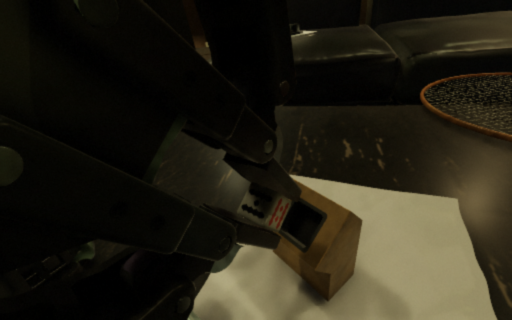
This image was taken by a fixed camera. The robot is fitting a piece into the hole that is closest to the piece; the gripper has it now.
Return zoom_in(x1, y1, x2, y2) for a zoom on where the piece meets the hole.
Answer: zoom_in(240, 150, 350, 260)
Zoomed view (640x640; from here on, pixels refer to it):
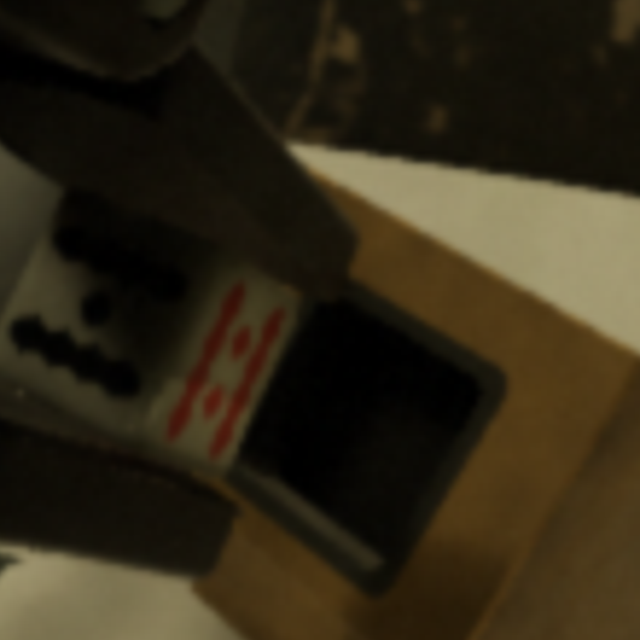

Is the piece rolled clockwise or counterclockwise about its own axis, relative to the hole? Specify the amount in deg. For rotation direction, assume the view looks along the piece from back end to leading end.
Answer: Counterclockwise, 9.2°

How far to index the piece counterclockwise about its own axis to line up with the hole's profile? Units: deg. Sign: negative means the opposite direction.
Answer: -9.2

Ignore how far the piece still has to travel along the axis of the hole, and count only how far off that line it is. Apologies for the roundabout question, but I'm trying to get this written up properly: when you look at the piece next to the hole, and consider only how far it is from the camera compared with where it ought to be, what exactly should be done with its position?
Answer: Move it closer to the camera

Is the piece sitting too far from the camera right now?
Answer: Yes

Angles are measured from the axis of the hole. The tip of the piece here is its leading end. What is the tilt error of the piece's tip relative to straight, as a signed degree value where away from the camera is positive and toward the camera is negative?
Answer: +6.3°

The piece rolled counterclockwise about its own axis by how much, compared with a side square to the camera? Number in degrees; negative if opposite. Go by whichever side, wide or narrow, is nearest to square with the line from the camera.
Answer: 2.8

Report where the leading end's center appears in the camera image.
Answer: x=188, y=355

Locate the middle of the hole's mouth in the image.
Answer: x=350, y=423

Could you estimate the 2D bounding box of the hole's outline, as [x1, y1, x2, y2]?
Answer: [224, 285, 488, 575]

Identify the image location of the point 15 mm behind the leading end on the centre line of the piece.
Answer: x=100, y=308

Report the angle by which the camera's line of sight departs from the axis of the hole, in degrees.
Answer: 29.2°

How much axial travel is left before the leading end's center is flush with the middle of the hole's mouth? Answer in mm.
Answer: 26 mm
